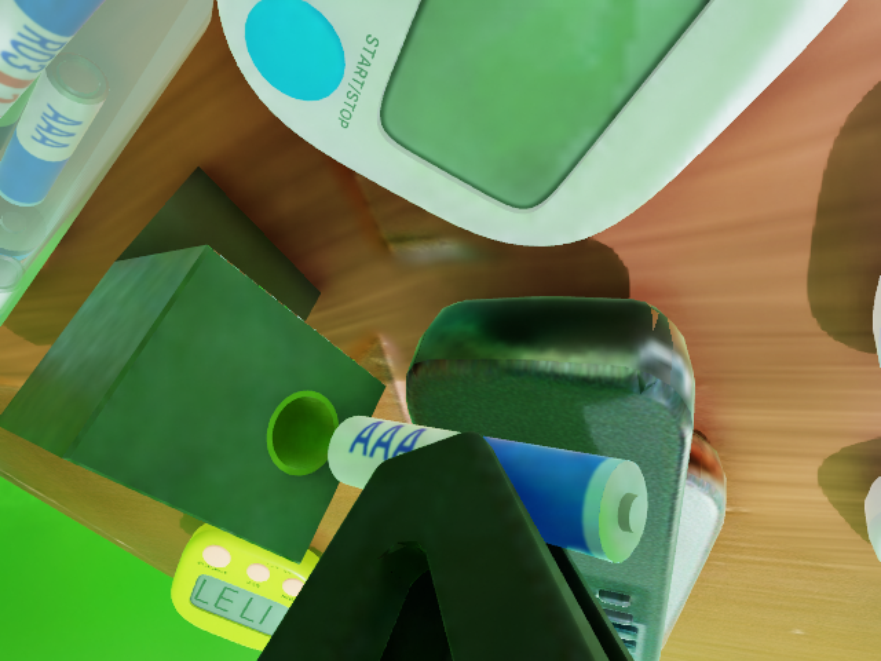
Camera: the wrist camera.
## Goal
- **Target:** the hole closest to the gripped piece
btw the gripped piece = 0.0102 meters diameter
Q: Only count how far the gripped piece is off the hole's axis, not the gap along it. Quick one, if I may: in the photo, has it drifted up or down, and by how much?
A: Down, 1 mm

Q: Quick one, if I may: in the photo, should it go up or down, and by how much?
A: Up, 1 mm

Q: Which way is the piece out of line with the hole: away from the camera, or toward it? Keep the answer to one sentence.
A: It is out of line away from the camera.

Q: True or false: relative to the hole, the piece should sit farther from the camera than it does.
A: False

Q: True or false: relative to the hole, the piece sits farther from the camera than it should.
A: True
